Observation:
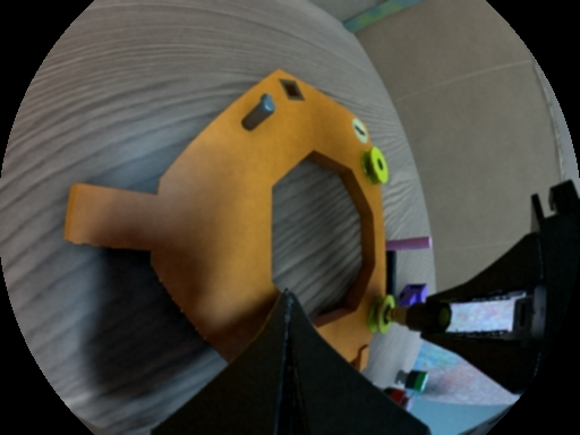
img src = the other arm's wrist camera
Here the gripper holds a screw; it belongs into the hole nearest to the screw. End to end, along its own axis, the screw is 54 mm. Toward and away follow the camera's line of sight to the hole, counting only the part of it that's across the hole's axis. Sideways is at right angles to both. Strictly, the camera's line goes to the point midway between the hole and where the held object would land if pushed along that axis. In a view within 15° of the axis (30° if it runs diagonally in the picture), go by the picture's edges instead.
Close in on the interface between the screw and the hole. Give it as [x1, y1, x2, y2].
[330, 240, 450, 360]
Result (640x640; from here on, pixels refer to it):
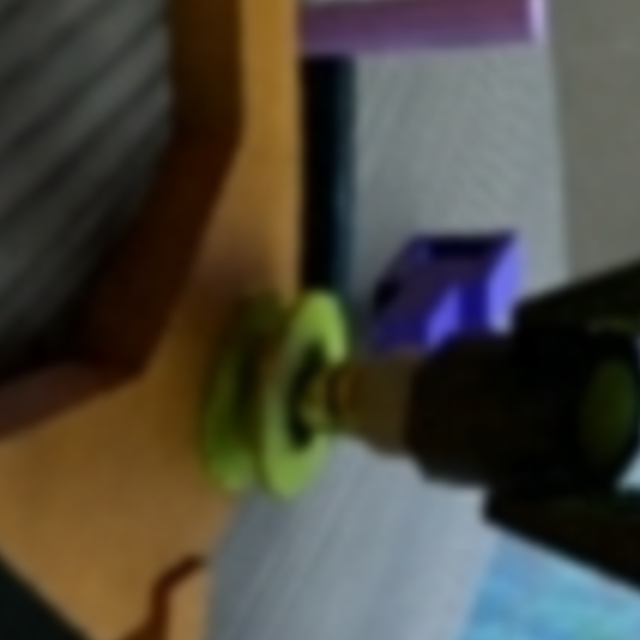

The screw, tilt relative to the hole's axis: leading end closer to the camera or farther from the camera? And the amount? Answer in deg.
farther, 29°

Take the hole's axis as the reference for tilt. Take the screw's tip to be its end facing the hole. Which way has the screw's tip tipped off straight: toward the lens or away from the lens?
Away from the lens, by 29°.

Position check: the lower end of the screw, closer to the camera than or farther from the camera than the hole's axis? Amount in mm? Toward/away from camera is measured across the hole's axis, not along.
Can't tell exactly from this view: probably between 12.0 mm closer and 1.0 mm farther. I'd look again from closer, or from another side.

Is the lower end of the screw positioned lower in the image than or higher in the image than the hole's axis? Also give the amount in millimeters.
higher, 0.2 mm
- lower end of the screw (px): x=324, y=396
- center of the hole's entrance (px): x=310, y=396
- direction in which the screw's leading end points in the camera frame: [-0.23, 0.32, 0.92]
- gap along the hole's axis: 4.6 mm
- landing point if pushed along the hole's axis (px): x=297, y=393
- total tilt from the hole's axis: 29°
